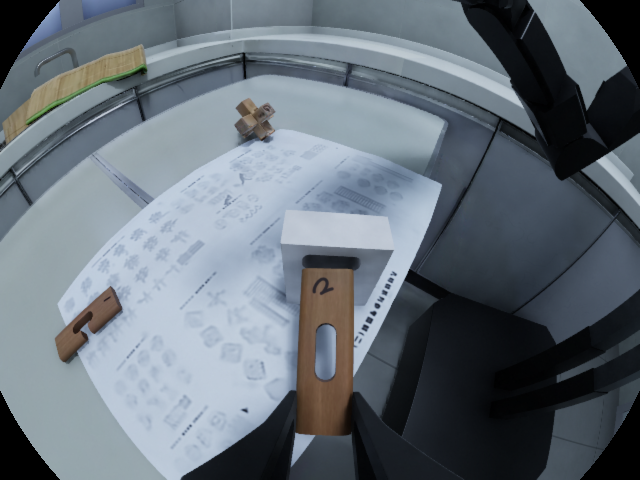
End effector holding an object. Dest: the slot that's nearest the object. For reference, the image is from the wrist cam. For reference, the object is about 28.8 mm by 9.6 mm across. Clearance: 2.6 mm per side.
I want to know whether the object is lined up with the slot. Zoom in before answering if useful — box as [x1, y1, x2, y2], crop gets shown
[210, 210, 470, 470]
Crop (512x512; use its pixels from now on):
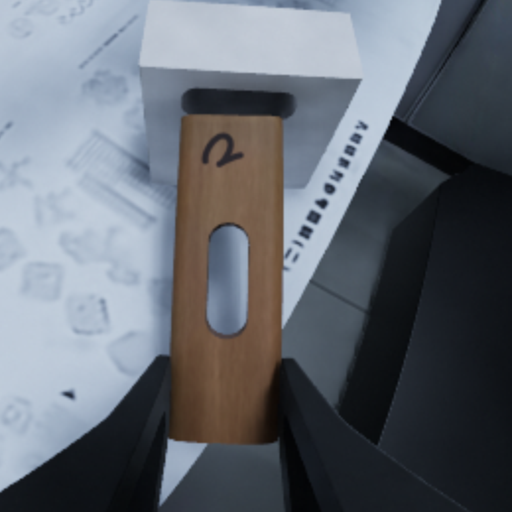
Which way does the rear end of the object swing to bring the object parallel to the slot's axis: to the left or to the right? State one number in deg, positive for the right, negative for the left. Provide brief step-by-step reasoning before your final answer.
Leading end at (231, 120)
50 mm back along its center line: (227, 300)
If it were straight, that would be at (230, 297)
The difference has a component of 3.9 px to the left
At about 4.05 px/mm, that's 3.9 / 4.05 = 1.0 mm
Its rear end leans asin(1.0 / 50) = 1° that way, so its leading end points to the right
Final answer: 1
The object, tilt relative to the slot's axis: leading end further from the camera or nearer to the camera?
nearer
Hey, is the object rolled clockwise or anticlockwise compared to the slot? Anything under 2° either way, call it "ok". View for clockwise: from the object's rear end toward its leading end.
anticlockwise
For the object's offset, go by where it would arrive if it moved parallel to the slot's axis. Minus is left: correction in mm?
2.2 mm
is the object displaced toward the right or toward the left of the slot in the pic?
toward the left
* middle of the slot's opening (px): (239, 105)
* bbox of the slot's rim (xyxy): [180, 88, 297, 120]
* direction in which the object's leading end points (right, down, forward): [0.03, -0.91, 0.42]
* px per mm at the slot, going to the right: 3.5
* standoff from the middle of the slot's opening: 5.5 mm
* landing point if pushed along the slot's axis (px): (231, 104)
